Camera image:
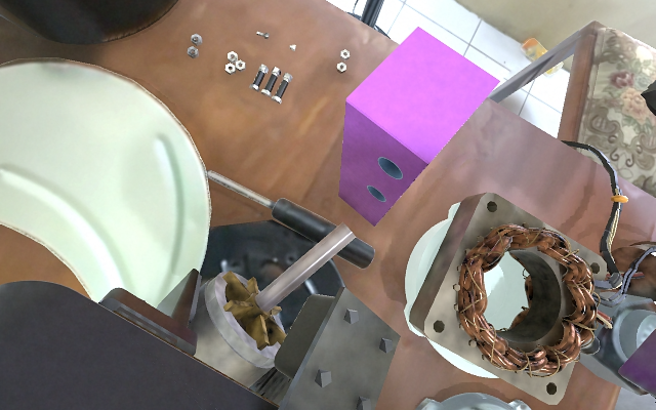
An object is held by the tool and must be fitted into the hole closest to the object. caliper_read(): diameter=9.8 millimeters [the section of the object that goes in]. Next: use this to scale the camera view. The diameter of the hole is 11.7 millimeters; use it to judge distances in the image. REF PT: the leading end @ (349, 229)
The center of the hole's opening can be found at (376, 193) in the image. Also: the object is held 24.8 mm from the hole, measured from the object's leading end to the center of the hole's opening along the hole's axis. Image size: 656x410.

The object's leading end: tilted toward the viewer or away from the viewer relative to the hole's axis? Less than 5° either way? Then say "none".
Toward

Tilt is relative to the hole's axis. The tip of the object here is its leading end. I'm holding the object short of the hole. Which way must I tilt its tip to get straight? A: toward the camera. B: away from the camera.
B

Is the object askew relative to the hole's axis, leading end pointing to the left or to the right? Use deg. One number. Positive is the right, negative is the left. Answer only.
8

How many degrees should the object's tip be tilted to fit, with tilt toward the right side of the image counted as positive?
-8°

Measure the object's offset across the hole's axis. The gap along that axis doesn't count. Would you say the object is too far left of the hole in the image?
No

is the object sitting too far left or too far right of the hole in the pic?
too far right

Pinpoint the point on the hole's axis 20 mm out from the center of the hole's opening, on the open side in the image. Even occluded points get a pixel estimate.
(351, 221)

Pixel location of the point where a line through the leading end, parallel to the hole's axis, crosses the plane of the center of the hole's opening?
(381, 193)
